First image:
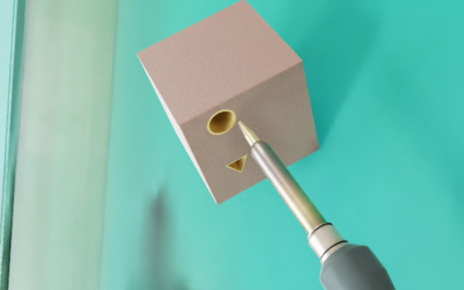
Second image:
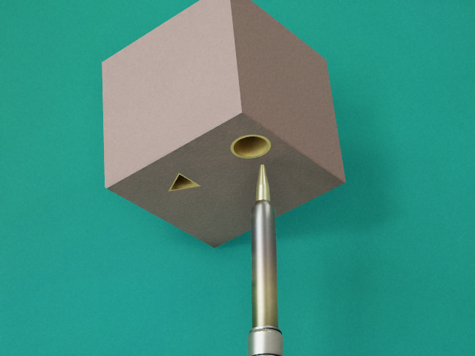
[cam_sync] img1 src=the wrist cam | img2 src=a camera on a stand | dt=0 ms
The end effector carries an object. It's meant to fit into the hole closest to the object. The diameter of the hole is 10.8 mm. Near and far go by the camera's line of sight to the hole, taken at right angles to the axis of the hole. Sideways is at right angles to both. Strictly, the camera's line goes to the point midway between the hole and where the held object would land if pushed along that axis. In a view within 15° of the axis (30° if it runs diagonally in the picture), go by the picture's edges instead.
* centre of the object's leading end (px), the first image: (239, 121)
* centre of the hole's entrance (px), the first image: (221, 122)
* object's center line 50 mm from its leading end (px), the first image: (309, 217)
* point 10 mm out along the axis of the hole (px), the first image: (232, 138)
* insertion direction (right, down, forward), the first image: [-0.42, -0.63, 0.65]
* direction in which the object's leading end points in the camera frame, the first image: [-0.48, -0.69, 0.55]
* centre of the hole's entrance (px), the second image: (250, 146)
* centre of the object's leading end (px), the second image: (262, 164)
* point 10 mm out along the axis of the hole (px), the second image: (253, 172)
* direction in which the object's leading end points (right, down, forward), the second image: [-0.01, -0.88, 0.47]
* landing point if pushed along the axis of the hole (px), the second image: (261, 155)
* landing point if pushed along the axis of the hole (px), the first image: (235, 116)
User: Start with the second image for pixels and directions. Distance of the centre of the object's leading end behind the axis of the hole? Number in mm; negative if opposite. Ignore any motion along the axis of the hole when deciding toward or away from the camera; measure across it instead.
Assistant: 5.4
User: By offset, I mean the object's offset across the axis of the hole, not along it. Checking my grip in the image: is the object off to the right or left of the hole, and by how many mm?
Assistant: Right, 3.0 mm
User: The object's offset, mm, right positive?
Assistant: 3.0 mm
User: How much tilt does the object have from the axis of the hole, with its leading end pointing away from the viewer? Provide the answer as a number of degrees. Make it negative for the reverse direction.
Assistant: -6
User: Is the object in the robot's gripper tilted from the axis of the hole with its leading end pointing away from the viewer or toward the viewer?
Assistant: toward
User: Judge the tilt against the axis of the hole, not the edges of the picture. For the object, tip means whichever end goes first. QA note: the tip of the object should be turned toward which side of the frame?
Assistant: Left
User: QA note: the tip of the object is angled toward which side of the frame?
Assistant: Right
